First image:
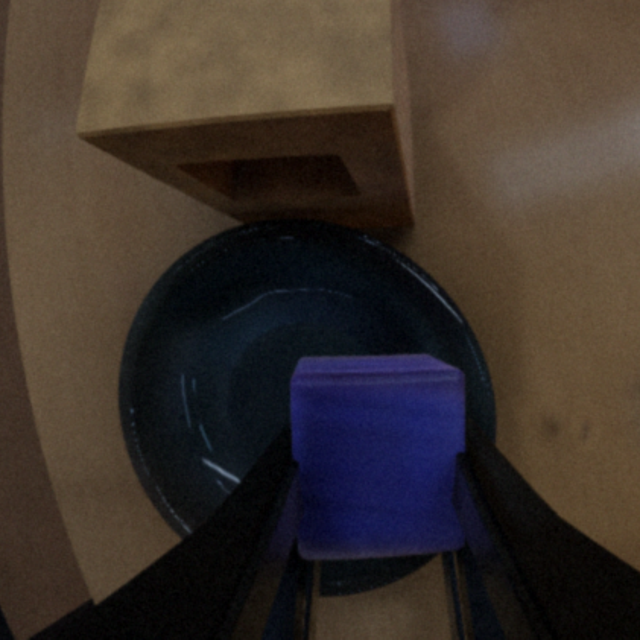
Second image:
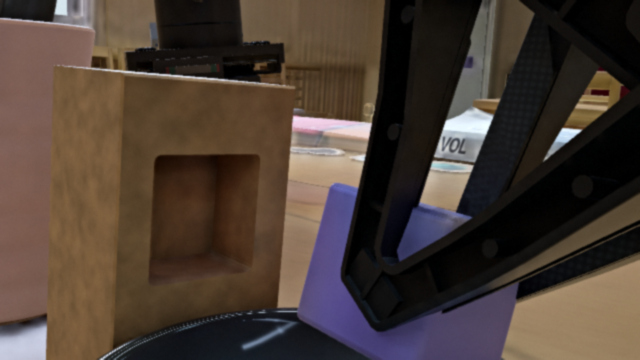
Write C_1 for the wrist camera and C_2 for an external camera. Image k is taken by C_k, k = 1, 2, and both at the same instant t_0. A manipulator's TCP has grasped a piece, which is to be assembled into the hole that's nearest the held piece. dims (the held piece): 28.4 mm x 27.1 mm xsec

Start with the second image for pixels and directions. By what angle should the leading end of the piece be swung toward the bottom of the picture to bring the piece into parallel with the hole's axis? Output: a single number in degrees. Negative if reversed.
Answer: 1.4

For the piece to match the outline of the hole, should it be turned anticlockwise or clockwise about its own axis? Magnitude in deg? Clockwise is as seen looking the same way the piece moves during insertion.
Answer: 11.7° anticlockwise

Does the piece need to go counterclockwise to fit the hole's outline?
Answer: Yes

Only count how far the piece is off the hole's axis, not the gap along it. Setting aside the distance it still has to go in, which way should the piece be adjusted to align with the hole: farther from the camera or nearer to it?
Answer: Nearer
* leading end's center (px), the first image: (371, 363)
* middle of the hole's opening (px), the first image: (276, 181)
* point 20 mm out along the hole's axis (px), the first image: (276, 290)
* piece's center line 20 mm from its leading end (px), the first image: (373, 469)
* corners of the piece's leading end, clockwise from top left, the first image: (297, 356), (430, 352), (467, 369), (289, 375)
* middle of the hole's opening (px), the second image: (207, 217)
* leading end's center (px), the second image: (356, 255)
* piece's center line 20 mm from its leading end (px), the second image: (428, 284)
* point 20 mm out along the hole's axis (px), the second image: (257, 237)
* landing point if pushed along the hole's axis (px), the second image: (263, 221)
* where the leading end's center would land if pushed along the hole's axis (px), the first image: (366, 180)
